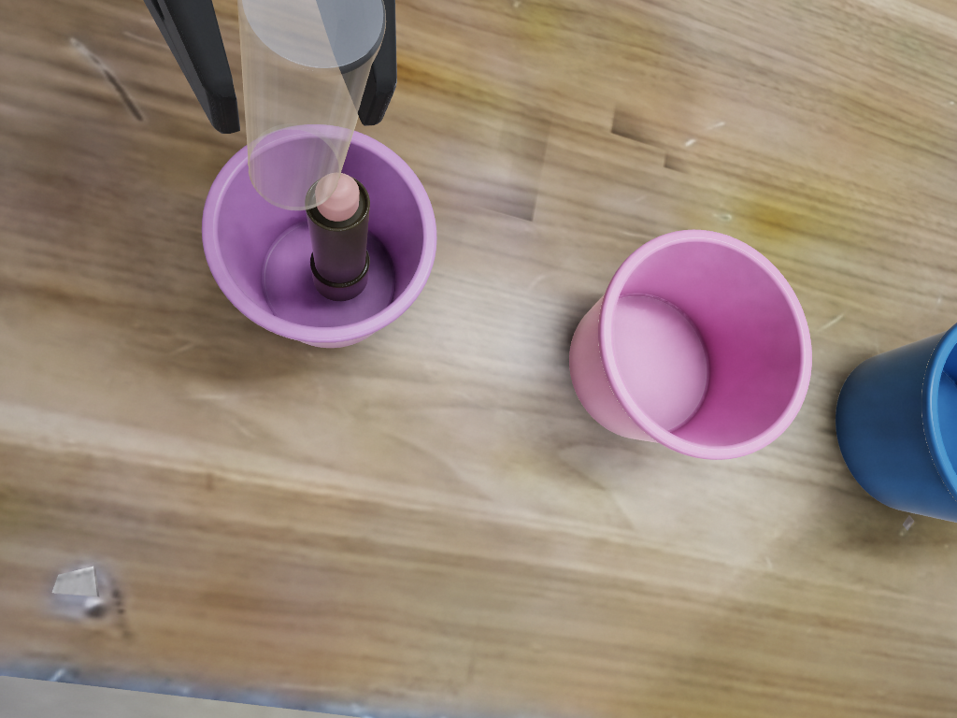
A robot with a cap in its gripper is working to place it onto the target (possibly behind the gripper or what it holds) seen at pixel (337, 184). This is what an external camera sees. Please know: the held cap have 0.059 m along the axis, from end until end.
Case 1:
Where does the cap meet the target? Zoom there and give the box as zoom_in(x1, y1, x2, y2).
zoom_in(170, 0, 370, 200)
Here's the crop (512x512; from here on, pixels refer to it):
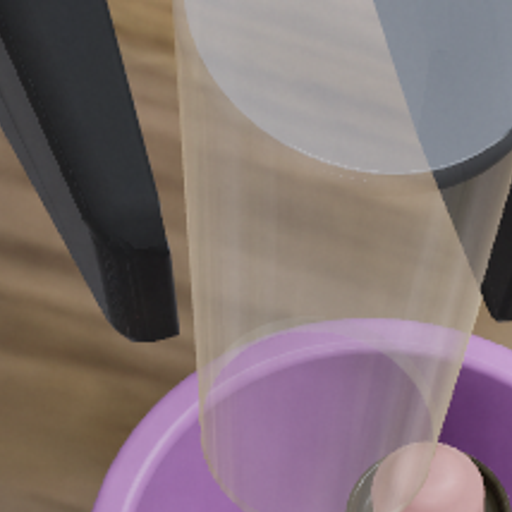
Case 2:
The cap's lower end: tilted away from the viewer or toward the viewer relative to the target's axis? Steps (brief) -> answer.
If it were straight, the cap would be seen about 27° from end-on
It's seen about 21° from end-on
Its upper end leans 27 - 21 = 6° toward the viewer, so its lower end points away from the viewer
Final answer: Away
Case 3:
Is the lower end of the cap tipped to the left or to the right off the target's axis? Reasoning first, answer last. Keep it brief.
Lower end at (320, 434)
50 mm back along its center line: (348, 117)
If it were straight, that would be at (232, 22)
The difference has a component of 102.4 px to the right
At about 17.82 px/mm, that's 102.4 / 17.82 = 5.7 mm
Its upper end leans asin(5.7 / 50) = 7° that way, so its lower end points to the left
Final answer: Left
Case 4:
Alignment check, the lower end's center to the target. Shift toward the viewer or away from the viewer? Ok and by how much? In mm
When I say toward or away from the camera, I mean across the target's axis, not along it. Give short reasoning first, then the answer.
Lower end at (320, 434), target at (427, 471)
Gap along the axis ≈ 1.7 mm
Pushed straight on, it lands at (322, 443)
Its miss has a component of 35.2 px away from the viewer
Scale that way ≈ 10.32 px/mm
Offset = 35.2 / 10.32 = 3.4 mm
Final answer: Toward, 3.4 mm
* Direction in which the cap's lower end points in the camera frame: [-0.33, 0.07, 0.94]
